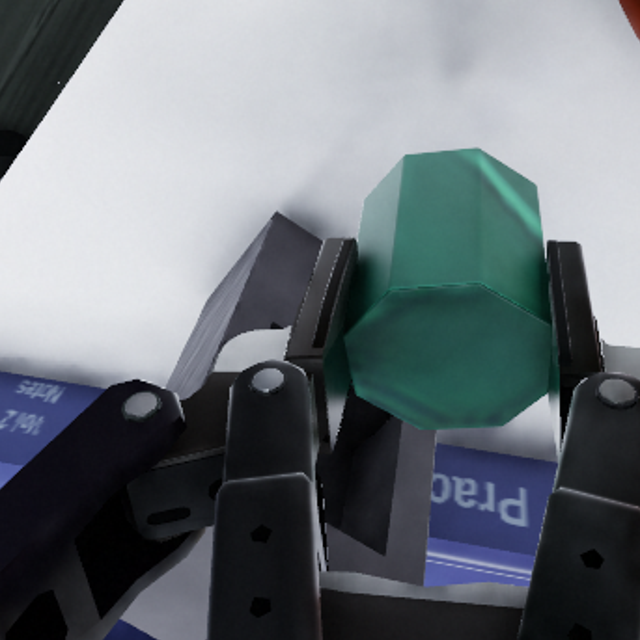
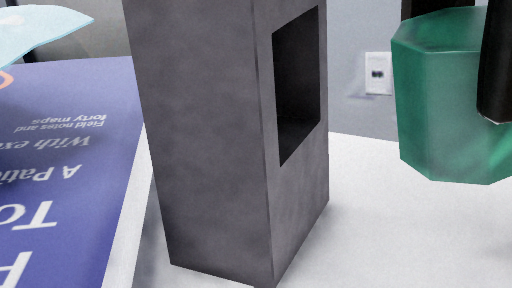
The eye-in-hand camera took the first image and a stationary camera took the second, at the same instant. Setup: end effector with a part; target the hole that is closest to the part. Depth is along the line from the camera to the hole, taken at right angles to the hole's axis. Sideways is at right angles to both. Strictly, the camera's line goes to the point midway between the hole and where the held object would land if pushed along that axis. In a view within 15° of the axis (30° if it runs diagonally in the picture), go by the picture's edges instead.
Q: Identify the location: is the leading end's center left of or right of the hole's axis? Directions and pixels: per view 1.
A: Left
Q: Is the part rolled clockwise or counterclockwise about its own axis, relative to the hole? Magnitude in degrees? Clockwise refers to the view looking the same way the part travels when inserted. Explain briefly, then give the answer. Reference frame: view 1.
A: Across its leading end, its midline runs from [360, 314] to [431, 353]
Matched to the hole, that would run from [361, 311] to [430, 357]
So it's rolled about 6° counterclockwise
=> Counterclockwise, 6 degrees
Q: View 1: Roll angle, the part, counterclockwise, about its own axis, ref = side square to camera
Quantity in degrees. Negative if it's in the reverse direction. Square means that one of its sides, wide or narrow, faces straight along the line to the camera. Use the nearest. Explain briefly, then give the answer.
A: Across its leading end, its midline runs from [360, 314] to [431, 353]
Square to the camera, that would run from [367, 301] to [425, 368]
So it's rolled about 30° counterclockwise
=> 30
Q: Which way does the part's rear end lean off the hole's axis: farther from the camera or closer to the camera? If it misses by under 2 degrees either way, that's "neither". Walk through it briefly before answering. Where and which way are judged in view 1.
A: If it were straight, the part would be seen about 55° from end-on
It's seen about 51° from end-on
Its rear end leans 55 - 51 = 4° closer to the camera, so its leading end points farther from the camera
=> Closer
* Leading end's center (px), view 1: [396, 334]
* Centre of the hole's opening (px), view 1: [323, 429]
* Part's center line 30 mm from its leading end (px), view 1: [487, 252]
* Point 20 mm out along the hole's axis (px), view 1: [374, 379]
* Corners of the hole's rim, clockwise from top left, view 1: [271, 320], [405, 404], [385, 558], [221, 460]
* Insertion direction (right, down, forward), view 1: [-0.55, 0.70, 0.45]
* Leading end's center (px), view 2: [400, 92]
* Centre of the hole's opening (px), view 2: [299, 83]
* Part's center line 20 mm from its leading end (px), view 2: [470, 92]
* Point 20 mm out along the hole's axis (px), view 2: [359, 87]
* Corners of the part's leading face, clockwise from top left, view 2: [402, 19], [410, 133], [398, 162], [388, 40]
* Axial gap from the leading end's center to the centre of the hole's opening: 32.2 mm
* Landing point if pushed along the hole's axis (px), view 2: [302, 84]
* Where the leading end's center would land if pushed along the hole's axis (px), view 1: [314, 418]
